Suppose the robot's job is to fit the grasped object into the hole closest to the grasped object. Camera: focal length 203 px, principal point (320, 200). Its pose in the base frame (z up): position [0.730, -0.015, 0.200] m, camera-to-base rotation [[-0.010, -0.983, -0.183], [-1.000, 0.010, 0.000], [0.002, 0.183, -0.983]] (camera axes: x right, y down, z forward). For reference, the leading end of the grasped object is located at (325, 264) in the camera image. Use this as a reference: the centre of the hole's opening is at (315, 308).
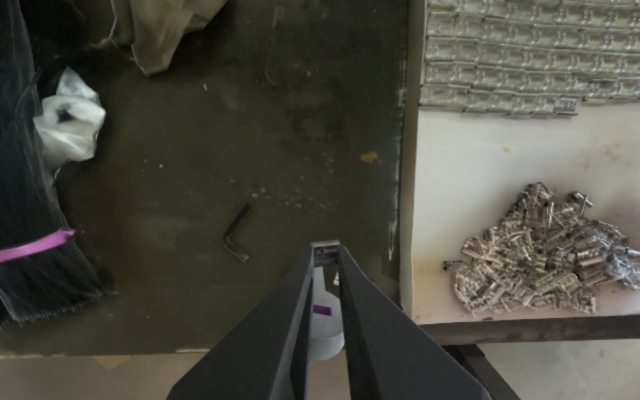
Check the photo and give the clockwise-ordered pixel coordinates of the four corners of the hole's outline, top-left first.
(301, 302), (330, 307), (331, 315), (300, 310)
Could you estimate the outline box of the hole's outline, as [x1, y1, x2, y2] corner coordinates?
[300, 302, 331, 315]
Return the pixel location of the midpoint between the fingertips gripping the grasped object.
(325, 253)
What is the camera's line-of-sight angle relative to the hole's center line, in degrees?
52 degrees
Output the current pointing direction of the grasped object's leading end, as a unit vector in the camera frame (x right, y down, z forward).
[0.04, 0.98, 0.22]
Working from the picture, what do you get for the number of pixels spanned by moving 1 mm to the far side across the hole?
1.2
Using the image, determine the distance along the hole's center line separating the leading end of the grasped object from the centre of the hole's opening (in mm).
28 mm
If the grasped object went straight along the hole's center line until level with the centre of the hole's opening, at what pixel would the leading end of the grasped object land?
(315, 309)
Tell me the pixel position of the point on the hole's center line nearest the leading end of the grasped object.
(325, 264)
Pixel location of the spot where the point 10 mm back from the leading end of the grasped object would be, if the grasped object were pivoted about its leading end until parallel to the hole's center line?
(329, 248)
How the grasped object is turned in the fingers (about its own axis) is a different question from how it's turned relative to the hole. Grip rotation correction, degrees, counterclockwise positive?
-11°
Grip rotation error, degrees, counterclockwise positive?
+11°
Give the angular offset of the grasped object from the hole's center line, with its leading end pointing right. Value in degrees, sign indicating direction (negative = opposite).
13
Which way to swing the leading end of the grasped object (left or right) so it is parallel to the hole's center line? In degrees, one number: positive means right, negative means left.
-13
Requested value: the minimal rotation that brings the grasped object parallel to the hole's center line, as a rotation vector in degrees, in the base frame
[0, 2, -14]
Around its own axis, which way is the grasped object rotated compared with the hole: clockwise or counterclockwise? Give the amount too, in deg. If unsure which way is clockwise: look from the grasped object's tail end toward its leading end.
counterclockwise, 10 degrees
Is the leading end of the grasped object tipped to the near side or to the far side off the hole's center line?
far side
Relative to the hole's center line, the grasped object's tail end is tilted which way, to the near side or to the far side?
near side
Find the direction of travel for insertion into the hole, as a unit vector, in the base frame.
[-0.98, 0.21, 0.00]
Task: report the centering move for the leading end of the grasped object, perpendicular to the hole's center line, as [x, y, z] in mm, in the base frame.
[0.0, -0.1, -0.4]
